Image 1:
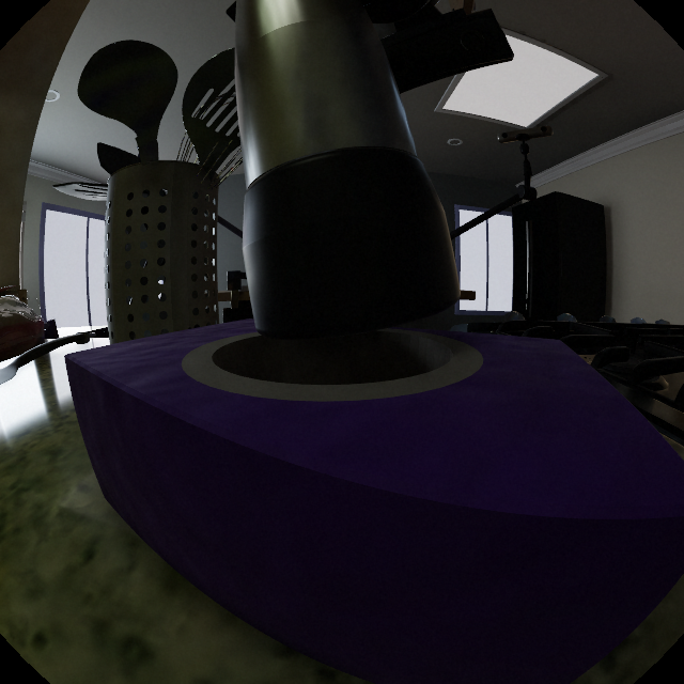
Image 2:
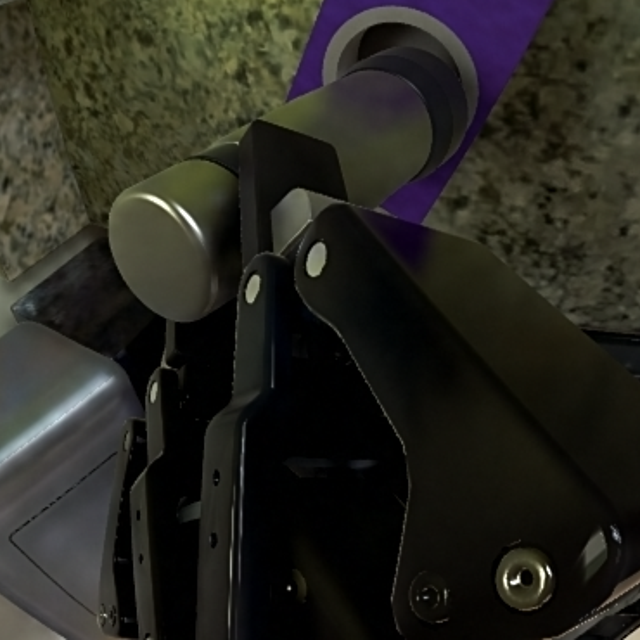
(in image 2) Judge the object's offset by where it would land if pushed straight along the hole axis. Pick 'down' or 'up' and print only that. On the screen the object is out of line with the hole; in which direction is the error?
down
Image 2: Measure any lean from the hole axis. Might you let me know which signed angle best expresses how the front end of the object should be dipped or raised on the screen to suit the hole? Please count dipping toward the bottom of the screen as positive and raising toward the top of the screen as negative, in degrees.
-9°
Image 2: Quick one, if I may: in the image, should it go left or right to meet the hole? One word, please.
left
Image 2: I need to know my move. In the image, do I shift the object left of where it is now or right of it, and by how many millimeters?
Left of it, 8 mm
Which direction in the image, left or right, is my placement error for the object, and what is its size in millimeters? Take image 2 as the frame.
Right, 8 mm
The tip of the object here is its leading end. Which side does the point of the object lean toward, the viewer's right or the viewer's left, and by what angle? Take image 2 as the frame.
The viewer's right, 5°
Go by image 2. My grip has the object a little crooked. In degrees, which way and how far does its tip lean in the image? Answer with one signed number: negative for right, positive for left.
-5°
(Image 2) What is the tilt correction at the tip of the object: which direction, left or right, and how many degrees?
Left, 5°
